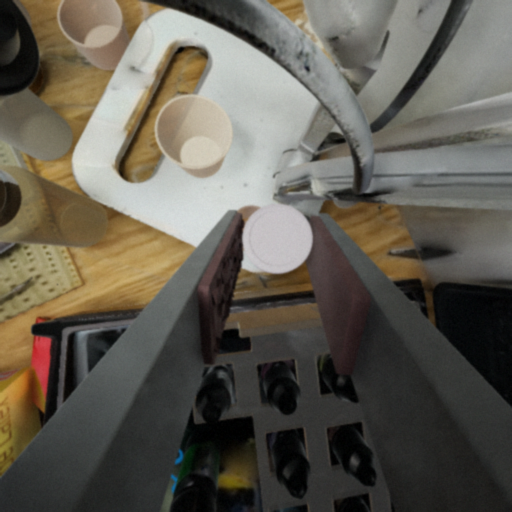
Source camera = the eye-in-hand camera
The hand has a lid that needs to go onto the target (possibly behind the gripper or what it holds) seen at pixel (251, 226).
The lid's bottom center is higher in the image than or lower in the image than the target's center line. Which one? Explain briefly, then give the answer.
Bottom at [276, 240], target at [251, 226]
Gap along the axis ≈ 33.4 mm
Pushed straight on, it lands at [264, 246]
Its miss has a component of 19.7 px down in the image
Scale that way ≈ 2.05 px/mm
Offset = 19.7 / 2.05 = 9.6 mm
Answer: Lower
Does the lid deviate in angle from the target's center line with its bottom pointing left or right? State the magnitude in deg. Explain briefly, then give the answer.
Bottom at [276, 240]
10 mm back along its center line: [278, 235]
If it were straight, that would be at [282, 237]
The difference has a component of 3.8 px left
At about 3.16 px/mm, that's 3.8 / 3.16 = 1.2 mm
Its tail end leans asin(1.2 / 10) = 7° that way, so its bottom points right
Answer: Right, 7 degrees
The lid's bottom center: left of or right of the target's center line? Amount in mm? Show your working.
Bottom at [276, 240], target at [251, 226]
Gap along the axis ≈ 33.4 mm
Pushed straight on, it lands at [264, 246]
Its miss has a component of 13.1 px right
Scale that way ≈ 2.05 px/mm
Offset = 13.1 / 2.05 = 6.4 mm
Answer: Right, 6.4 mm
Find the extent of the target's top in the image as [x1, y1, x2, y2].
[229, 204, 273, 248]
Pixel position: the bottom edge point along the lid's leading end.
[276, 273]
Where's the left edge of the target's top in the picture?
[229, 226]
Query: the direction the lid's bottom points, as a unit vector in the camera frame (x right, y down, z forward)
[0.03, 0.09, 1.00]
